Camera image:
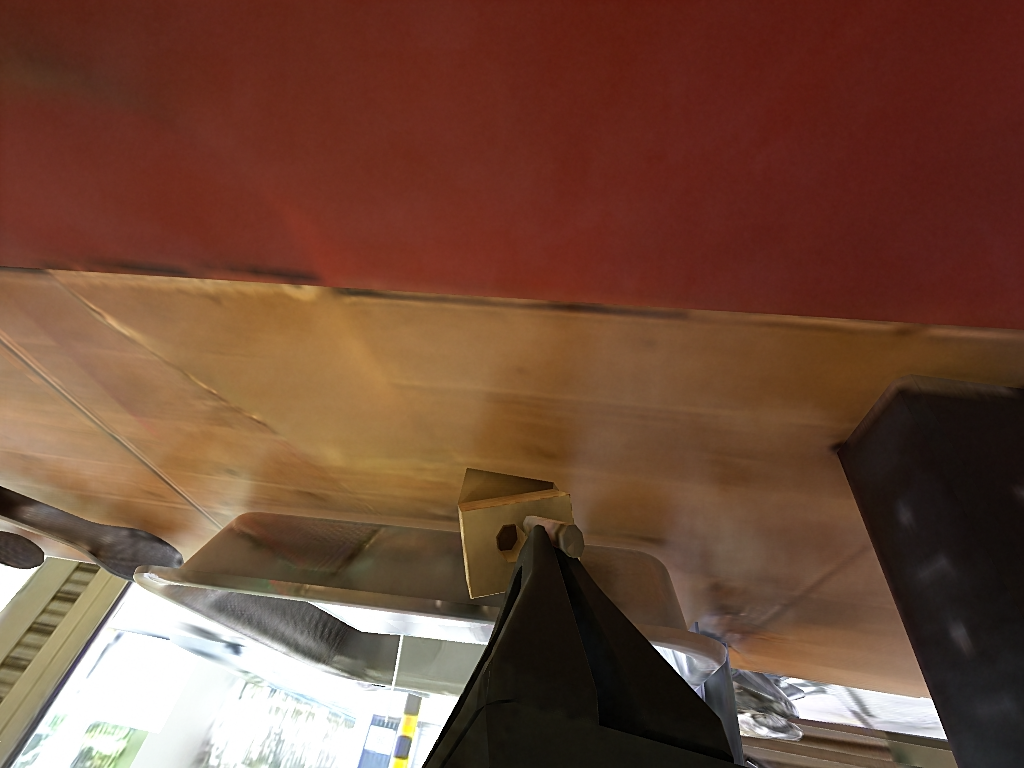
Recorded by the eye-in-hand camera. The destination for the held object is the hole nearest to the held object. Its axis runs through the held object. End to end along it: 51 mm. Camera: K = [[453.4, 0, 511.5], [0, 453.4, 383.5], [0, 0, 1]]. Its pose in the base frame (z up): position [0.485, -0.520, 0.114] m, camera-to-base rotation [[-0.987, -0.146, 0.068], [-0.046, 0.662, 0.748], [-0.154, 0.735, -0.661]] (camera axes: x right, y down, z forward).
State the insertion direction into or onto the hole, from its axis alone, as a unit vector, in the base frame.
[0.20, 0.84, -0.51]
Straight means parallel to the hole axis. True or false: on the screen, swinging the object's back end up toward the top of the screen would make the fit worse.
True
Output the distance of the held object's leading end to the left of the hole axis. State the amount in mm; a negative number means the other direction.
-6.7
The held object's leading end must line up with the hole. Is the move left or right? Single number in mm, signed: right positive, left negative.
-6.7
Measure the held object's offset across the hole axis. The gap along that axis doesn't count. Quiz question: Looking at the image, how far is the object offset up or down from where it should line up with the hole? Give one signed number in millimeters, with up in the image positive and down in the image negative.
+6.7 mm
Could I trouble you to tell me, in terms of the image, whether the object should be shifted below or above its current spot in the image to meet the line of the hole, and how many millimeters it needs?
Below, 6.7 mm
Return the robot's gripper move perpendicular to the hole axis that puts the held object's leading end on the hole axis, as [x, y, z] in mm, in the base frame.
[5.5, 3.0, 7.2]
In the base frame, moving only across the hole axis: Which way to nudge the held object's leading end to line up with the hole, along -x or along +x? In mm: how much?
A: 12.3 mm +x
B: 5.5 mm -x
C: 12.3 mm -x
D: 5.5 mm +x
D
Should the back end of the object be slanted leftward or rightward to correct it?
It should be slanted leftward.
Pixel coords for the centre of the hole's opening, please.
(511, 543)
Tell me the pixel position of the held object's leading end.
(530, 527)
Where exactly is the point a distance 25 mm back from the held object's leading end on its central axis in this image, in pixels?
(549, 533)
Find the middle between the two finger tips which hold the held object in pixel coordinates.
(539, 540)
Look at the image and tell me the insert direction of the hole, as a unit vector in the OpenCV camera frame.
[-0.16, 0.16, 0.97]
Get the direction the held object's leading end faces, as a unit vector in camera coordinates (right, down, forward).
[-0.22, 0.22, 0.95]
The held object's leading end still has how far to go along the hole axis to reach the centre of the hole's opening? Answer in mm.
Unclear when looking along the axis: probably 0 to 12 mm. A look from the side would help.
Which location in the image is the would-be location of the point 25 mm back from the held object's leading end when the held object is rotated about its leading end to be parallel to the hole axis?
(544, 538)
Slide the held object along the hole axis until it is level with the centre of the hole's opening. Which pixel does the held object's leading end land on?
(528, 525)
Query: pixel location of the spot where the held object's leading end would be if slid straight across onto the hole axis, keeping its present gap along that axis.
(513, 545)
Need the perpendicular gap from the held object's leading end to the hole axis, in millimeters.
9.5
